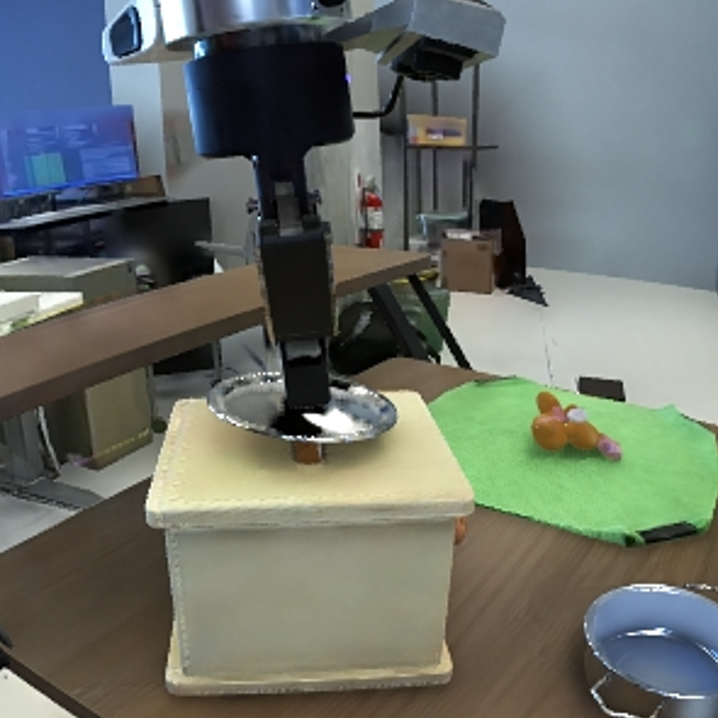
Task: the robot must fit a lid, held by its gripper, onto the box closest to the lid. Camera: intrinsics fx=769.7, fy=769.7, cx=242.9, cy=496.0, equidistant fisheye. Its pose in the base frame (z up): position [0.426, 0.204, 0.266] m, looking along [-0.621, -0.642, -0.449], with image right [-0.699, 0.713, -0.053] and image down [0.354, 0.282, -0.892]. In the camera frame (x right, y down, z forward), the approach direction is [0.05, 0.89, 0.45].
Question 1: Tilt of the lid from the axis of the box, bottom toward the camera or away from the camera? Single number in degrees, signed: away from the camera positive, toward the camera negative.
0.0
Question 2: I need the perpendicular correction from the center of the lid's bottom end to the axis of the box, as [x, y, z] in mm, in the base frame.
[0.5, 0.7, 0.0]
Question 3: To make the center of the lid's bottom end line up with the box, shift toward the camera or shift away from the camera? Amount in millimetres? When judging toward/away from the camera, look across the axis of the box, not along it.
Unclear from this view: somewhere between 7.0 mm toward and 7.0 mm away. I'd look again from closer, or from another side.
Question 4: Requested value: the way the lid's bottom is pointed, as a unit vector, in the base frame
[0.07, -0.08, -0.99]
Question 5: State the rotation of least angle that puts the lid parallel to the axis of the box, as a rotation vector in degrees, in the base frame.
[5, 4, 0]
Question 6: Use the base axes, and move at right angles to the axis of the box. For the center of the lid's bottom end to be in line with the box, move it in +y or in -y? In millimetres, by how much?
0.7 mm +y
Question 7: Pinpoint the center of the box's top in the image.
(303, 439)
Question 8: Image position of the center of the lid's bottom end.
(302, 408)
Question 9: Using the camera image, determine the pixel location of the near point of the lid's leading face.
(303, 440)
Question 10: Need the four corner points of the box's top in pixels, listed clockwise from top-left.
(175, 398), (417, 389), (479, 498), (142, 511)
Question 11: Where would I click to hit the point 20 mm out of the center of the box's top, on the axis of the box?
(302, 404)
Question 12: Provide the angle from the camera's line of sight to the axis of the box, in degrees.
67.3
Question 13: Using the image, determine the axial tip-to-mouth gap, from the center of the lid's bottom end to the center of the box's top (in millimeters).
17.4
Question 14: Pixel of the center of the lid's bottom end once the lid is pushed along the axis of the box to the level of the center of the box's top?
(303, 439)
